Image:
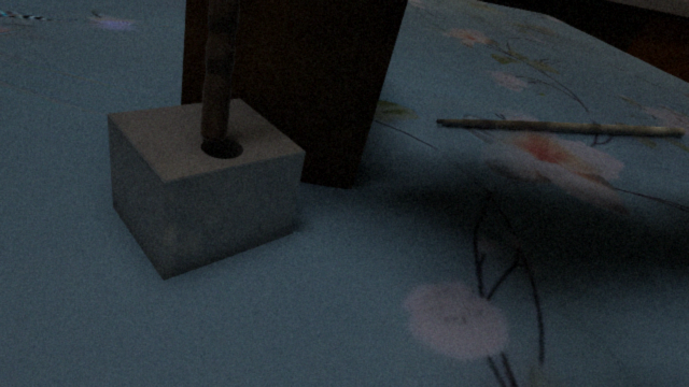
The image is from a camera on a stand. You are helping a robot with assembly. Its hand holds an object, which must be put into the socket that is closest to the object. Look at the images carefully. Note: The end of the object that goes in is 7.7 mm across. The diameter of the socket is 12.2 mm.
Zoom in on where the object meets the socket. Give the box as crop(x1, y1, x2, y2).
crop(140, 20, 290, 170)
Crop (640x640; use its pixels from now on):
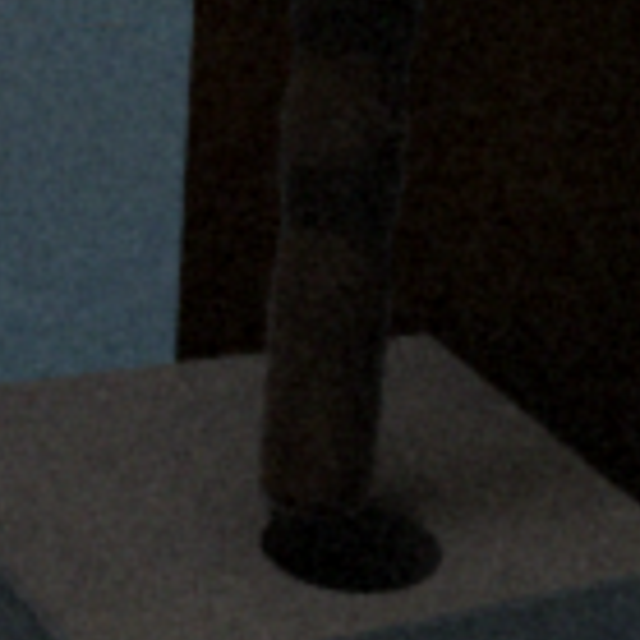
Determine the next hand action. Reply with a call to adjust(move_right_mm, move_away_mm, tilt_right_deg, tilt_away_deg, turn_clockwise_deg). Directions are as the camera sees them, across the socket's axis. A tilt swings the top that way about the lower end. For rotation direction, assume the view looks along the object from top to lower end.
adjust(2.8, -2.3, 0, 0, 0)
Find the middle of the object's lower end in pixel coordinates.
[314, 496]
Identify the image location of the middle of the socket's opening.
[352, 547]
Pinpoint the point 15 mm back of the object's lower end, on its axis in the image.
[331, 295]
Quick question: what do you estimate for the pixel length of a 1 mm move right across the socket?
14.9
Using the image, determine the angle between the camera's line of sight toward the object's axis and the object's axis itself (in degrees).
61
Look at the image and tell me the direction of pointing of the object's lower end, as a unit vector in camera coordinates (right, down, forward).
[-0.22, 0.81, 0.54]
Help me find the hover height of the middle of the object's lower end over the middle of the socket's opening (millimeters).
2.4
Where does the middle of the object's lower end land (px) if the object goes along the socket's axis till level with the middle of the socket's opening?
[312, 526]
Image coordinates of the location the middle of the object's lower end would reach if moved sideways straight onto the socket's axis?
[355, 516]
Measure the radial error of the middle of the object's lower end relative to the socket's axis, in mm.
3.6
